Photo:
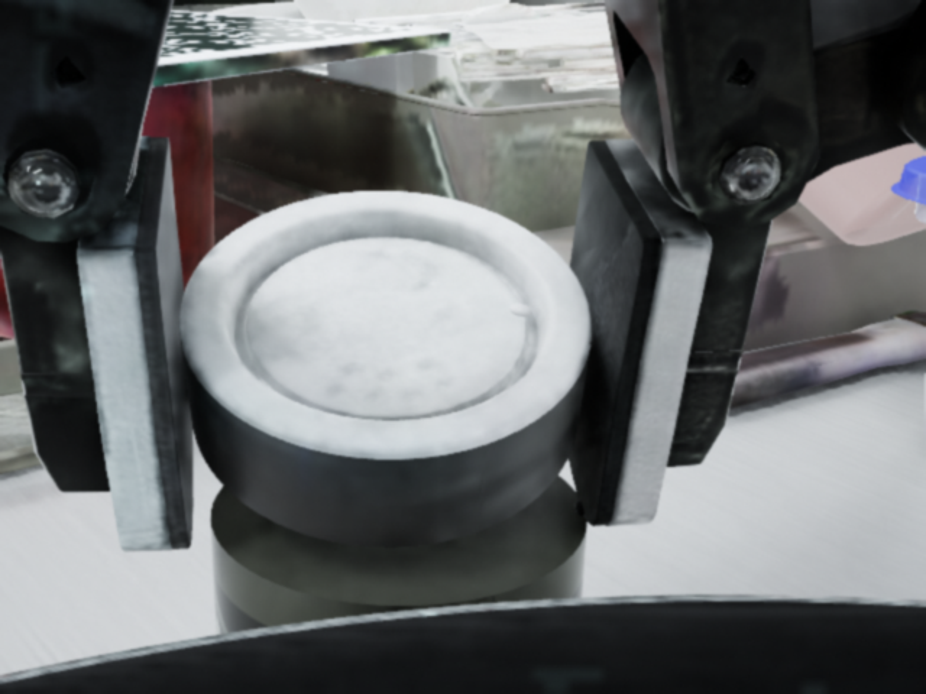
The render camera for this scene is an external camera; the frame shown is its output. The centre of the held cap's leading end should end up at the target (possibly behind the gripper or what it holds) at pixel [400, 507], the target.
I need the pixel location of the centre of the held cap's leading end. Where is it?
(386, 398)
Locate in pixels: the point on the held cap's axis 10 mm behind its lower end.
(388, 326)
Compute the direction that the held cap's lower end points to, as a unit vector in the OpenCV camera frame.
[-0.06, 0.75, 0.66]
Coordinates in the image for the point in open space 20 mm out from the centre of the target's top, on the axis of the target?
(404, 333)
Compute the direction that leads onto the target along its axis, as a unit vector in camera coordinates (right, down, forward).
[-0.04, 0.94, 0.34]
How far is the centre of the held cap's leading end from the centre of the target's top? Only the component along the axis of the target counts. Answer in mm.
12 mm
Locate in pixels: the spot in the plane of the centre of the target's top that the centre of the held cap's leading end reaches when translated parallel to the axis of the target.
(384, 503)
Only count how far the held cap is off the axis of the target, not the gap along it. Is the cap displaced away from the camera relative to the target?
Yes
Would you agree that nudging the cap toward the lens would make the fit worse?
No
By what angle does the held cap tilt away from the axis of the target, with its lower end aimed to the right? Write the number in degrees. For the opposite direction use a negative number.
0
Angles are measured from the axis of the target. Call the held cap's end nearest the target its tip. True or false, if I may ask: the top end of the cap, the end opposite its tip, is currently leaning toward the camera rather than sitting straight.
True
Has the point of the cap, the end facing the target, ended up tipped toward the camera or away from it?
Away from it
